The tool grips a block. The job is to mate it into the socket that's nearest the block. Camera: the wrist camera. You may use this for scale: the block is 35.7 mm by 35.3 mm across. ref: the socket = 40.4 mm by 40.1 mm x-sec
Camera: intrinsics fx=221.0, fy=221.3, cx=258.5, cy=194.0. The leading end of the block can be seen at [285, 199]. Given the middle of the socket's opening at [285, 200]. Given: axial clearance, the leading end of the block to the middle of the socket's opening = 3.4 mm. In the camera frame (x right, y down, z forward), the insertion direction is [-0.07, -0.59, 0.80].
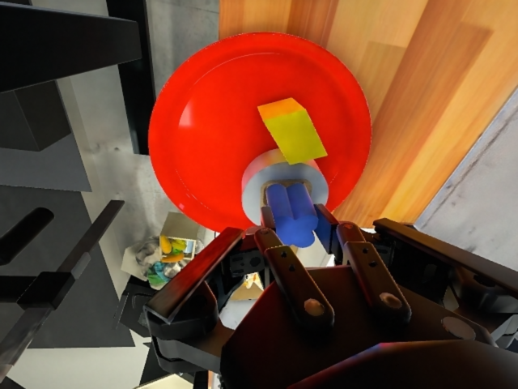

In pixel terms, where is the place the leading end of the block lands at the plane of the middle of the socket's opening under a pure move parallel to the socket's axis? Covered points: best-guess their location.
[284, 197]
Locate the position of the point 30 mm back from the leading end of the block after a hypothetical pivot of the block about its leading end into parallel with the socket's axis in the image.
[291, 223]
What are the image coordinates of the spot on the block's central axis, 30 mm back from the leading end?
[291, 224]
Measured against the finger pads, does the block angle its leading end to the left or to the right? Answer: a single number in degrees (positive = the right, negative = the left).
0
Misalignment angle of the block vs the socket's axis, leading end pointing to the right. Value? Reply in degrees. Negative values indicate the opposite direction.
0
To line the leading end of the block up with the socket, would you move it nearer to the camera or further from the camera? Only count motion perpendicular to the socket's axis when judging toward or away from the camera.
Further
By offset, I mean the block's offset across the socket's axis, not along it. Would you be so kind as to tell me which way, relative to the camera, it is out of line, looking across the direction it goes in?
Toward the camera
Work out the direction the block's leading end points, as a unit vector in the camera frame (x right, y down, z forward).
[-0.06, -0.61, 0.79]
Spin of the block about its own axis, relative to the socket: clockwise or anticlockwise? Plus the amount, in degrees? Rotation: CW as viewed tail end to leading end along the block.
0°
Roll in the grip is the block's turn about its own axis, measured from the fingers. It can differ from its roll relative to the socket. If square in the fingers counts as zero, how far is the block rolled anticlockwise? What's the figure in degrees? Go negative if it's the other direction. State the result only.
-2
